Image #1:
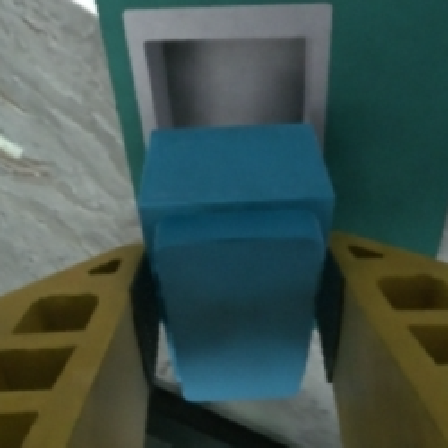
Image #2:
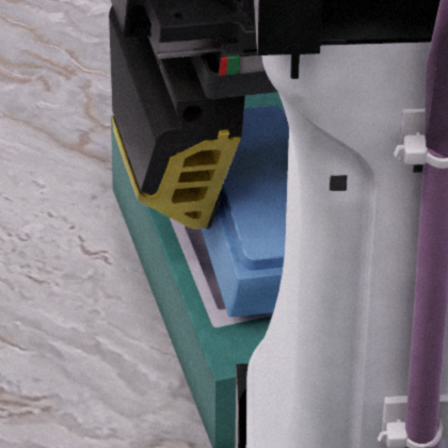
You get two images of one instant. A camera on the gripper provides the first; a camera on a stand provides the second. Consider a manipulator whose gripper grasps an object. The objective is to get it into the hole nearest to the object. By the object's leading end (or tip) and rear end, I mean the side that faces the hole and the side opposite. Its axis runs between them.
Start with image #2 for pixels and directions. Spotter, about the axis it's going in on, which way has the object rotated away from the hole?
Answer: Clockwise
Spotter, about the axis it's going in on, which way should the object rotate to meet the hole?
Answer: Counterclockwise
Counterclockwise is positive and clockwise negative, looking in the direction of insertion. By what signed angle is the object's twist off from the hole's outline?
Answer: -1.8°
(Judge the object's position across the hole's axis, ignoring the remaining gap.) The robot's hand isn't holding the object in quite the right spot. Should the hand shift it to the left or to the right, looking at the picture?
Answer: It should shift it to the left.
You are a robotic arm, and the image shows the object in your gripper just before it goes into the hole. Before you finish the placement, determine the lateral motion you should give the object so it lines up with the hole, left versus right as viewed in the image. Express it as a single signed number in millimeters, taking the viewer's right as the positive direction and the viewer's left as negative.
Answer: -3 mm
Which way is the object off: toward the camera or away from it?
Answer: Toward the camera, 11 mm.
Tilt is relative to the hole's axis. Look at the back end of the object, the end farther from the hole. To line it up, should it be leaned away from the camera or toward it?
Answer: Away
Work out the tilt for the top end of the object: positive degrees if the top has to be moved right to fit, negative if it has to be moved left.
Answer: -8.0°
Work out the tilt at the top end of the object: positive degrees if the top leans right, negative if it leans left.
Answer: +8.0°
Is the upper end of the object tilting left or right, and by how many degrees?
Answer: Right, 8.0 degrees
